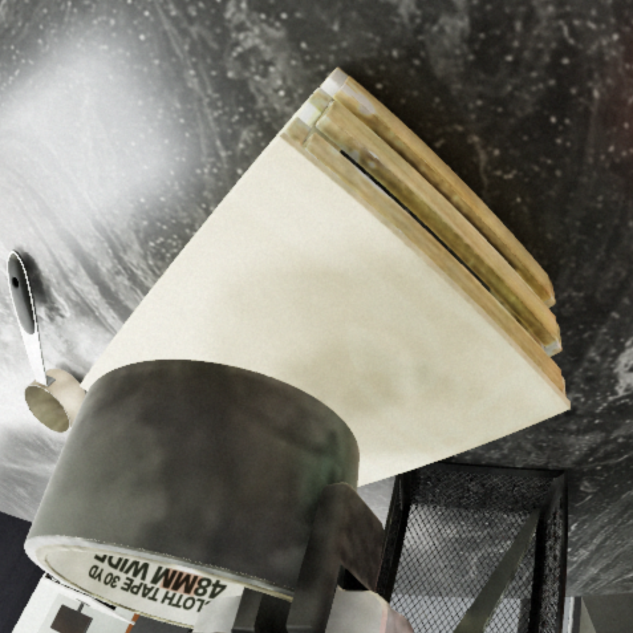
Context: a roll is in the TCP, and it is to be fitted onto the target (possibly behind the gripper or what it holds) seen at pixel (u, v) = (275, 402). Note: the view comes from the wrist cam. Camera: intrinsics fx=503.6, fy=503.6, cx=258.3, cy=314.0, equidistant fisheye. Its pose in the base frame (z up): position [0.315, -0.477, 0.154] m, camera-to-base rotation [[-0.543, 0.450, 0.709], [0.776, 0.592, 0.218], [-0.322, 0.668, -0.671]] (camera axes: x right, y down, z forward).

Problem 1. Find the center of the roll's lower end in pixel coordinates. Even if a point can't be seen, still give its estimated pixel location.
(217,450)
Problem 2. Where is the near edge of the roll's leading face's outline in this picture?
(245,366)
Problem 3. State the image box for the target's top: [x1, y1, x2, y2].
[78, 131, 572, 512]
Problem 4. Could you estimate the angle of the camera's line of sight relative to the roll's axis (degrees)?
61°
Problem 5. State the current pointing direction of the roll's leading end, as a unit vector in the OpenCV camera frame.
[0.16, -0.69, 0.70]
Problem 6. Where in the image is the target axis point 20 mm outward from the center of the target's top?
(256,450)
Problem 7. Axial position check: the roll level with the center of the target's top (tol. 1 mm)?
No
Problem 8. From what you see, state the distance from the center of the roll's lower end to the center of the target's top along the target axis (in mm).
25.9 mm
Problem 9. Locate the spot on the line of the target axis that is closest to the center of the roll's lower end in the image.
(250,466)
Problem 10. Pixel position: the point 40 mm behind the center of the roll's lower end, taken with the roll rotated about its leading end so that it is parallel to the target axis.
(164,565)
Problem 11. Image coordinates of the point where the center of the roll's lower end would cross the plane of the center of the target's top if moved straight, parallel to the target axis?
(245,387)
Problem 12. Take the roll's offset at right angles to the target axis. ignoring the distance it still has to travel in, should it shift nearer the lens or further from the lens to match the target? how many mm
further from the lens, 1.5 mm
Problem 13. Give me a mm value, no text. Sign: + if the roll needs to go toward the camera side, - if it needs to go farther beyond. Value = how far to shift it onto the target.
-1.5
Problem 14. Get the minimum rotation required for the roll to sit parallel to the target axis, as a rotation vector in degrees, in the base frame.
[7, 6, 0]
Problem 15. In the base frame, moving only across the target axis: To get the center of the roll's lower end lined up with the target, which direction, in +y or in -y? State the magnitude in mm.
+y, 11.1 mm
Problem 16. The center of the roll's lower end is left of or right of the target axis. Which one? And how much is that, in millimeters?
Left, 11.3 mm
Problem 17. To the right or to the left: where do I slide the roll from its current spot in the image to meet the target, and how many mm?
To the right, 11.3 mm
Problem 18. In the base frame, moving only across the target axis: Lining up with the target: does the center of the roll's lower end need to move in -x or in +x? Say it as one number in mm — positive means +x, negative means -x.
-2.9
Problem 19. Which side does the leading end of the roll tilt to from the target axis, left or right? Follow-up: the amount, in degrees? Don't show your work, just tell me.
Left, 9°
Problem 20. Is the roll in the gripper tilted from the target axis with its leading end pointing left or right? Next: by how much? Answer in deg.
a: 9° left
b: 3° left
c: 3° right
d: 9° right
a
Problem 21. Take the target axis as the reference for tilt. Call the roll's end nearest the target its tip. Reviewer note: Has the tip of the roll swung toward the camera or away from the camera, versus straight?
The tip has swung 3° away from the camera.
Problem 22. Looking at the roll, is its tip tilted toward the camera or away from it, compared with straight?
away
